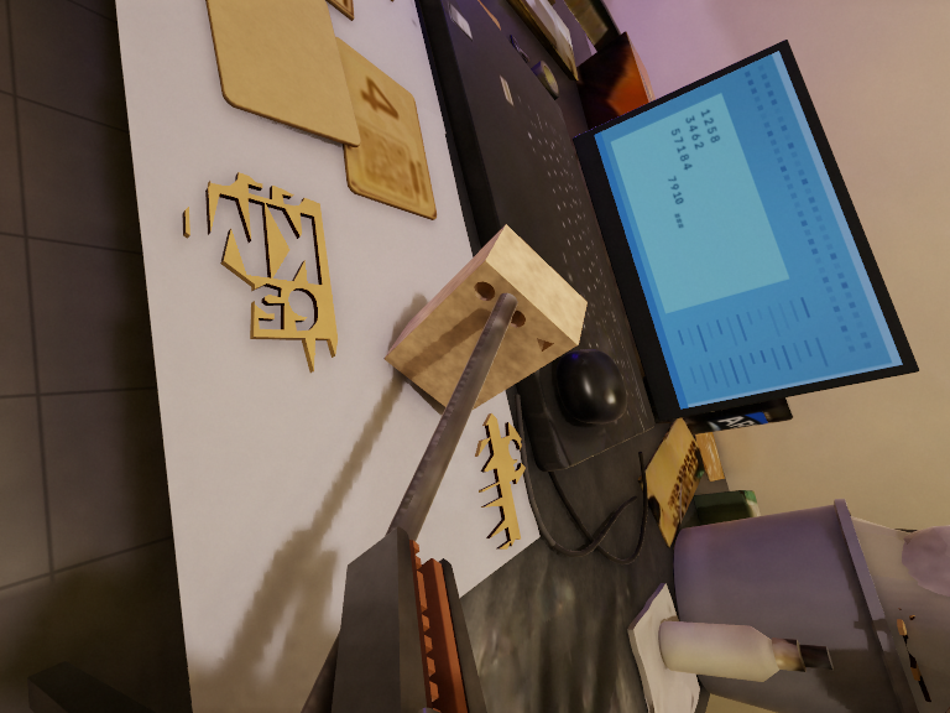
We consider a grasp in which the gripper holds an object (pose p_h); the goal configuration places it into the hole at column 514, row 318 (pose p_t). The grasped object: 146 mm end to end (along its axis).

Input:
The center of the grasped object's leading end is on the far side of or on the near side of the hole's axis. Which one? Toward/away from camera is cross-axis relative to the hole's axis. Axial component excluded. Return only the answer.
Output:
near side
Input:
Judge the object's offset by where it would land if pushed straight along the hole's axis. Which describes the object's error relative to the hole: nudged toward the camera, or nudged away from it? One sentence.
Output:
It's nudged toward the camera.
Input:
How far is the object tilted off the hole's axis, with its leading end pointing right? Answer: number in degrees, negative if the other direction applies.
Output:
1
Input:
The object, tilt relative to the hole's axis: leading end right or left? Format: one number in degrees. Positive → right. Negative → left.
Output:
1
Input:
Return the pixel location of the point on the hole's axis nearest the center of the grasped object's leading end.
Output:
(512, 324)
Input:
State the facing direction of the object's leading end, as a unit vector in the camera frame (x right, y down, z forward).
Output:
[0.34, -0.73, 0.60]
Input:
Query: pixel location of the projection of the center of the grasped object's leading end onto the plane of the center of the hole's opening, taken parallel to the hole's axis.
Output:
(510, 294)
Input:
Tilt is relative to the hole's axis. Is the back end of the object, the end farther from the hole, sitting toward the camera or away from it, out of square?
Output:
Away from it
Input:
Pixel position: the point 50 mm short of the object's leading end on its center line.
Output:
(461, 403)
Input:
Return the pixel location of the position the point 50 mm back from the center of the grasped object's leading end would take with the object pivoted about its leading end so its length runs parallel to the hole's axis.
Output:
(468, 391)
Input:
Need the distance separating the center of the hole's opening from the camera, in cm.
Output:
17.9 cm
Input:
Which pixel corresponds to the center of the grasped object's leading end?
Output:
(508, 300)
